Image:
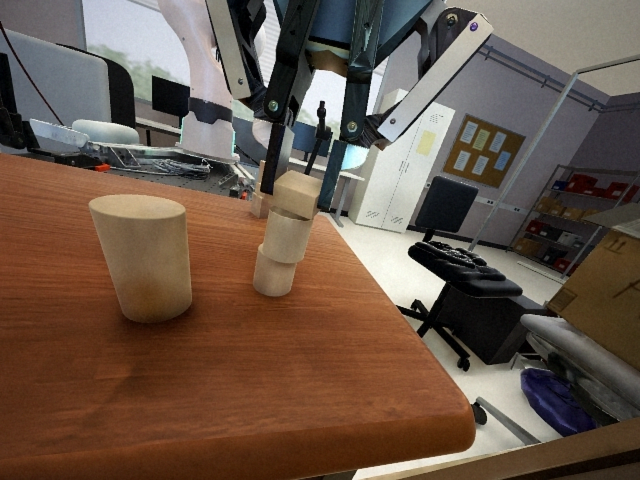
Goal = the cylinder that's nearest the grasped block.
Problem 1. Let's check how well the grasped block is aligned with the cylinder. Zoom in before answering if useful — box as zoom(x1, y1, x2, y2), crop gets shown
zoom(250, 130, 360, 240)
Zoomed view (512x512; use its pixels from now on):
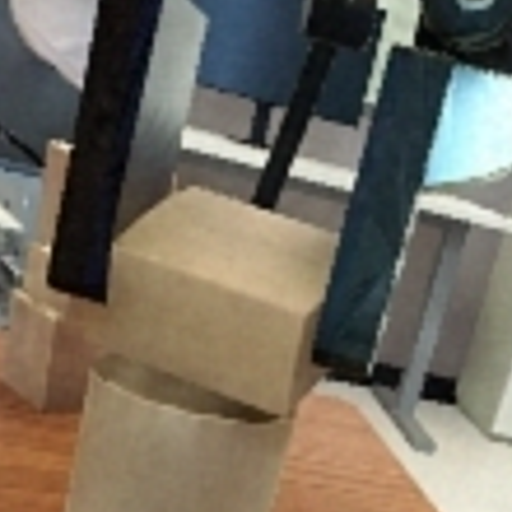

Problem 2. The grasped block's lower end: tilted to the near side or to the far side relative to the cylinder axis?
far side

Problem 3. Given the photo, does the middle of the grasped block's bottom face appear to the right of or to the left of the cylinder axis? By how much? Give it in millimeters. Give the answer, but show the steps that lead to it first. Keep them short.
Lower end at (227, 341), cylinder at (198, 383)
Gap along the axis ≈ 6.2 mm
Pushed straight on, it lands at (217, 384)
Its miss has a component of 19.2 px right
Scale that way ≈ 7.25 px/mm
Offset = 19.2 / 7.25 = 2.6 mm
Answer: right, 2.6 mm

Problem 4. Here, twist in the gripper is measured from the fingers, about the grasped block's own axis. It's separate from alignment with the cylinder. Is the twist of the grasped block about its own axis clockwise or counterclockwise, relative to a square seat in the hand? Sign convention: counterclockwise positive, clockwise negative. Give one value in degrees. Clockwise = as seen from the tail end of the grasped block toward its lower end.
-10

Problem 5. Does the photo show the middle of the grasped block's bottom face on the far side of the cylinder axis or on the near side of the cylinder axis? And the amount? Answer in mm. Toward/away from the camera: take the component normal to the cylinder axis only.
Unclear from this view: somewhere between 3.0 mm to the near side and 8.0 mm to the far side. A closer look or another angle would help.

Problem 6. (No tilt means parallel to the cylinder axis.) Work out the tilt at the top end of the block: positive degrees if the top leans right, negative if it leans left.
-3°

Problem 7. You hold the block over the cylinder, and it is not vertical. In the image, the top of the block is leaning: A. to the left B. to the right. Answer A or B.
A
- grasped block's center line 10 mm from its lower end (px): (238, 274)
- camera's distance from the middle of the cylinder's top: 14.3 cm
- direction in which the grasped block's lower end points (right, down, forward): [-0.21, 0.80, 0.56]
